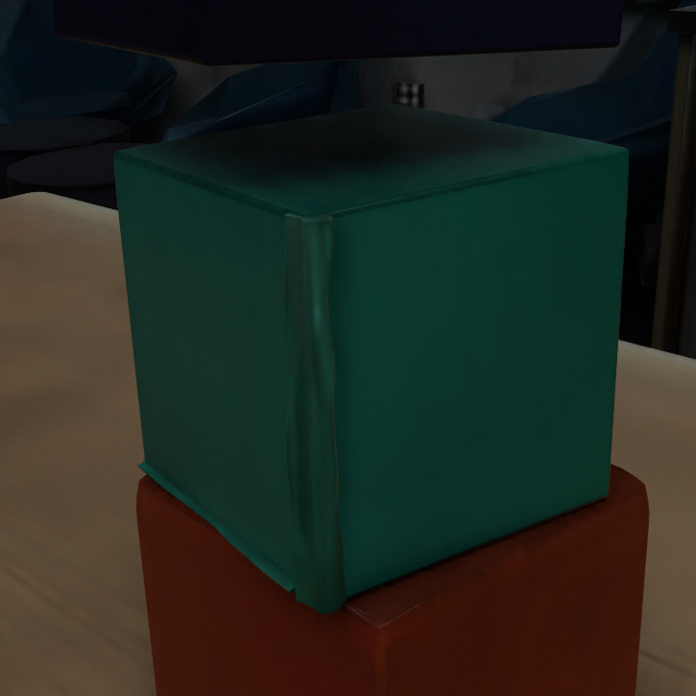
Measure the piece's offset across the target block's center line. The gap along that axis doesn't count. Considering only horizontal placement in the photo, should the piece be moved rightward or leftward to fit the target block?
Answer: It should be moved rightward.
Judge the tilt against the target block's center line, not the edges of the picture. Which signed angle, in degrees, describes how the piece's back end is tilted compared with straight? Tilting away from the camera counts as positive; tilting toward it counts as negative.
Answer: +3.1°
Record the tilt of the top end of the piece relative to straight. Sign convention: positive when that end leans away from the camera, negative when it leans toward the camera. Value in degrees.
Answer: 3.1°
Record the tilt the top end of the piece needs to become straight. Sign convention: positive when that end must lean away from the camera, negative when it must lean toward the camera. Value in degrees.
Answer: -3.1°
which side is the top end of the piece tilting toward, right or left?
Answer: right
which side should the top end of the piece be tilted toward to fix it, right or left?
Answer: left
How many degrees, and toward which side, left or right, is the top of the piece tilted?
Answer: 2.9 degrees, right
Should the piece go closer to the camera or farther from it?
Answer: Closer
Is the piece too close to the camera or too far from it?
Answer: Too far
